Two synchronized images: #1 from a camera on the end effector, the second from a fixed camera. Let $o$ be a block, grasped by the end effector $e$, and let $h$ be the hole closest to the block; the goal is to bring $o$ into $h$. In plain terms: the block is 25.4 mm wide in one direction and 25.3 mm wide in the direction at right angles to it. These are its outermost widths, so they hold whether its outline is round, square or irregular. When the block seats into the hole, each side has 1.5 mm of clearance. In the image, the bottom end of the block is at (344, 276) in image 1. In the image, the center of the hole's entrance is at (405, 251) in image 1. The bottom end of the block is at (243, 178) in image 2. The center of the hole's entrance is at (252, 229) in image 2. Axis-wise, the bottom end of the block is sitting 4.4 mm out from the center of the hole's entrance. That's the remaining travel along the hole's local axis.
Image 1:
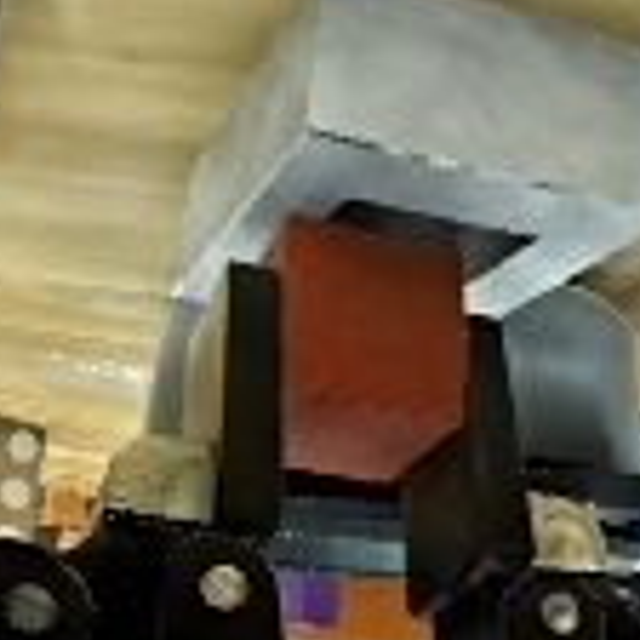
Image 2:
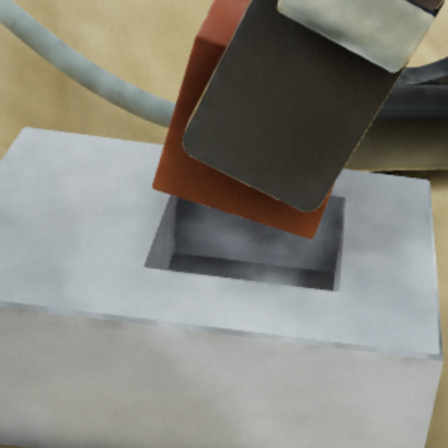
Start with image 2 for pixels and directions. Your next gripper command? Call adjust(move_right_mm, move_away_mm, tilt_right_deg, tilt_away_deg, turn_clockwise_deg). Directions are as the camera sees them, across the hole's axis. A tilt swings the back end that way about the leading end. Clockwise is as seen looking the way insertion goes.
adjust(2.3, -8.1, -12, -1, -1)
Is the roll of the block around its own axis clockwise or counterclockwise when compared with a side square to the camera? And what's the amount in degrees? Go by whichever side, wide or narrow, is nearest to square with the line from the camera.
counterclockwise, 1.4 degrees
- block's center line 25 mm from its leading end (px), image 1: (337, 439)
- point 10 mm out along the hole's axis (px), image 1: (401, 318)
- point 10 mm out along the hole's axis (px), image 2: (258, 173)
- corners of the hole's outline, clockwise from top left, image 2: (177, 175), (346, 197), (339, 292), (143, 267)
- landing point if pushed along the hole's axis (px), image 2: (240, 202)
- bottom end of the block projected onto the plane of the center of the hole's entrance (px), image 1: (347, 247)
